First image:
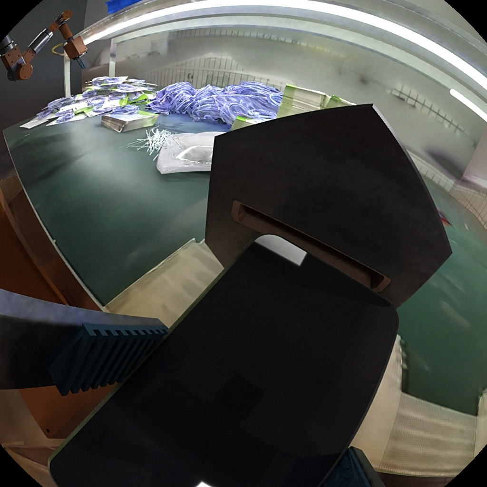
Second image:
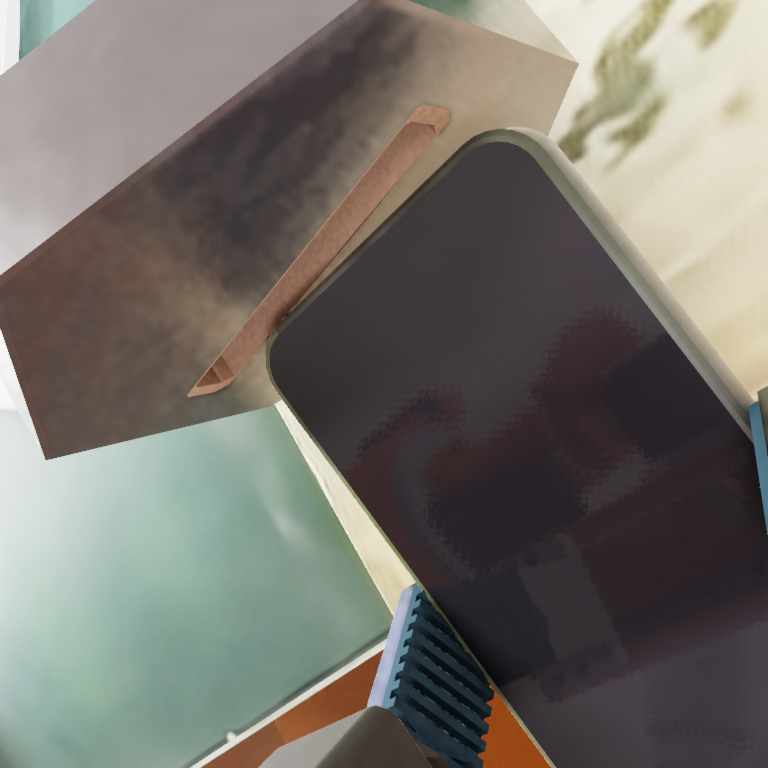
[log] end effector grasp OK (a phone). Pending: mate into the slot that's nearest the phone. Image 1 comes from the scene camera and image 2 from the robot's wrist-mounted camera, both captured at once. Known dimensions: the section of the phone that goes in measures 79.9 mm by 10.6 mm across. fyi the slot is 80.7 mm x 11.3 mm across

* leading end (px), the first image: (333, 272)
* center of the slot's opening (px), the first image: (310, 247)
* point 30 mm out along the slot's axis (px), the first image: (289, 291)
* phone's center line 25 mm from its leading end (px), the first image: (311, 315)
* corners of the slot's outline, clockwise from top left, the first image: (240, 203), (385, 277), (372, 291), (236, 220)
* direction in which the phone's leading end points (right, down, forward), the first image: [0.59, -0.63, 0.52]
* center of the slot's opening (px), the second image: (306, 270)
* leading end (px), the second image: (370, 240)
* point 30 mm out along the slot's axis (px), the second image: (385, 384)
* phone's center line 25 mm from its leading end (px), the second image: (445, 341)
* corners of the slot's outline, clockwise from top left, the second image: (408, 120), (442, 126), (230, 380), (194, 387)
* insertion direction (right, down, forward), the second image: [-0.55, -0.79, 0.26]
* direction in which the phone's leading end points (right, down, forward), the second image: [-0.59, -0.80, 0.05]
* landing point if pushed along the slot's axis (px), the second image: (354, 218)
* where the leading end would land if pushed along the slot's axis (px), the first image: (335, 264)
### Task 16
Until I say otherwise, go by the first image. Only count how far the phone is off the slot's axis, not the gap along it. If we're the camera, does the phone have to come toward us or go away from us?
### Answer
toward us
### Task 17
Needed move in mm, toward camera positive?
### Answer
5 mm
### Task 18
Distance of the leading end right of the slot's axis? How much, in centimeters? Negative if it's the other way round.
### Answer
1.5
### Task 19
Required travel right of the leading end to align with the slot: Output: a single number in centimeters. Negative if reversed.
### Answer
-1.5
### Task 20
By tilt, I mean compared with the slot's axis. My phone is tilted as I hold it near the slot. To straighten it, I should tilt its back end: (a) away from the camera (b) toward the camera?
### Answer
b
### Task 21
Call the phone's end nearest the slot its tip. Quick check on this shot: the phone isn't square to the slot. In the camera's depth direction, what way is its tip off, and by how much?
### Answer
Toward the camera, 10°
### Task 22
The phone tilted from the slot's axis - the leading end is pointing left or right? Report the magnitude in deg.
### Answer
7° right
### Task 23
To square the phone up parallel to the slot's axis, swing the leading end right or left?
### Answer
left
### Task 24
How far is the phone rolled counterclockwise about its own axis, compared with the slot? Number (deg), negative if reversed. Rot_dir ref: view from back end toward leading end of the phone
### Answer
1
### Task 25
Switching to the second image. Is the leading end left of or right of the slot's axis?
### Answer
right
